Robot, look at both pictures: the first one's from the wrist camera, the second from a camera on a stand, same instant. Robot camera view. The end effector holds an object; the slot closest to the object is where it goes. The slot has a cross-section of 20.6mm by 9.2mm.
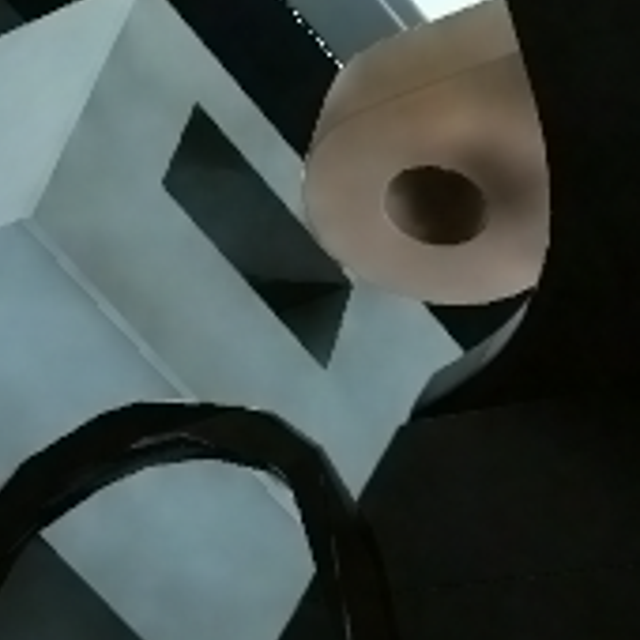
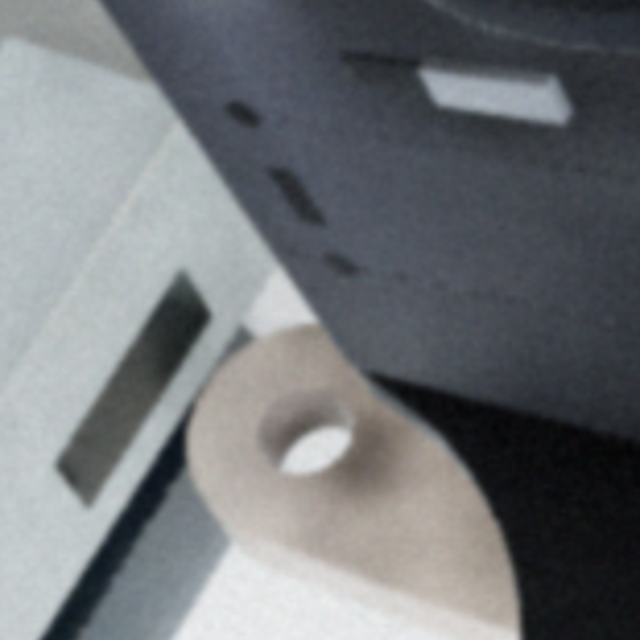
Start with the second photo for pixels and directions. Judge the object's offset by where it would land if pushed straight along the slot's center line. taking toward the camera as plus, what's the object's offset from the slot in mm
+1.8 mm
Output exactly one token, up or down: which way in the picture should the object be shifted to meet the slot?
down
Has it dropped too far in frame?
No
